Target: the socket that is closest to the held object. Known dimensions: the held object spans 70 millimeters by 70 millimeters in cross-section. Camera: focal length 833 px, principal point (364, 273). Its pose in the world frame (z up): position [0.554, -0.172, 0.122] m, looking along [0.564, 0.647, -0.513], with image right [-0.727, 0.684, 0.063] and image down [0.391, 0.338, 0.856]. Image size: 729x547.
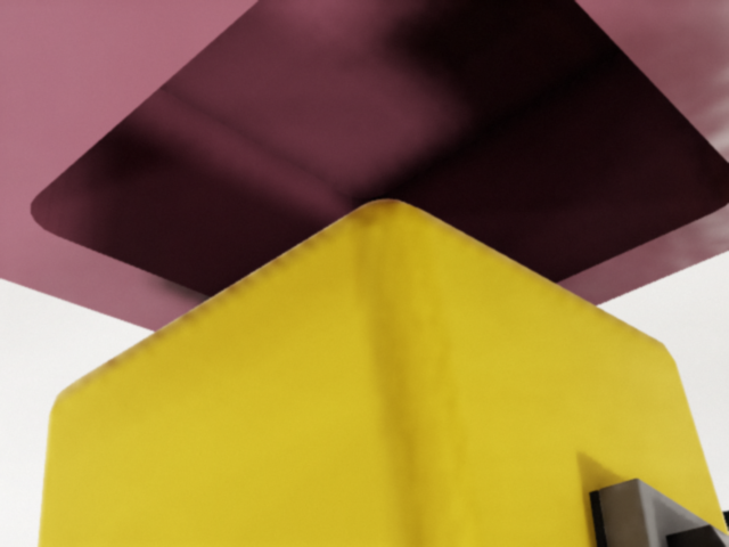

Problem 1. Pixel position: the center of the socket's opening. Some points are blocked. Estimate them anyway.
(394, 205)
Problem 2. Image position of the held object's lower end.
(367, 358)
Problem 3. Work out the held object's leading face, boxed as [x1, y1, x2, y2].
[57, 179, 658, 450]
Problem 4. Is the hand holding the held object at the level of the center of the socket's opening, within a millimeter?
no
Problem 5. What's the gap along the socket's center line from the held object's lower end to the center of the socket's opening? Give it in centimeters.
1.22 cm
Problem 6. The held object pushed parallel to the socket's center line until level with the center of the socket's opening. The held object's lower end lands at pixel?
(362, 289)
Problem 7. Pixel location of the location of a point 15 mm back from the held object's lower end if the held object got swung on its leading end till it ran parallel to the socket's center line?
(373, 452)
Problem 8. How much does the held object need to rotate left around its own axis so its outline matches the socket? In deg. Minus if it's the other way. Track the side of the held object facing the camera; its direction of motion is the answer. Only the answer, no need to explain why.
0.2
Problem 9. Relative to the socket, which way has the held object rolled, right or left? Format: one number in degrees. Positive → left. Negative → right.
-0.2
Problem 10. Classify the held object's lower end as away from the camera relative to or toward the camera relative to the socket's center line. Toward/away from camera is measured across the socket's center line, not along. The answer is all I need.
away
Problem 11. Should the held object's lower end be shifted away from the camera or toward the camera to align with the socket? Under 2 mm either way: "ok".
toward
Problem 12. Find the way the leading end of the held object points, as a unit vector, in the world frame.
[0.01, -0.05, -1.00]
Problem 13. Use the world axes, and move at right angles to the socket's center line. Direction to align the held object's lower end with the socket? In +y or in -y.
-y
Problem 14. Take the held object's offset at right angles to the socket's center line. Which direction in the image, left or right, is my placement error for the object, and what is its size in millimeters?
Left, 5.7 mm
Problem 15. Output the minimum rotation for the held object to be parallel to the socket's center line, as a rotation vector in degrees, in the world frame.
[3, 1, 0]
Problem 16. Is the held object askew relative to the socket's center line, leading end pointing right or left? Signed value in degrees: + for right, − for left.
-2.2
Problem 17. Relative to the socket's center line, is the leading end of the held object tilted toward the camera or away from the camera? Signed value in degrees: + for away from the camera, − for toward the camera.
-1.8
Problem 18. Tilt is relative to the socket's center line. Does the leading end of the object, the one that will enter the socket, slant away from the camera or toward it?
toward
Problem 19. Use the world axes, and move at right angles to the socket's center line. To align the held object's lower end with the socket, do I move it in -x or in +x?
-x
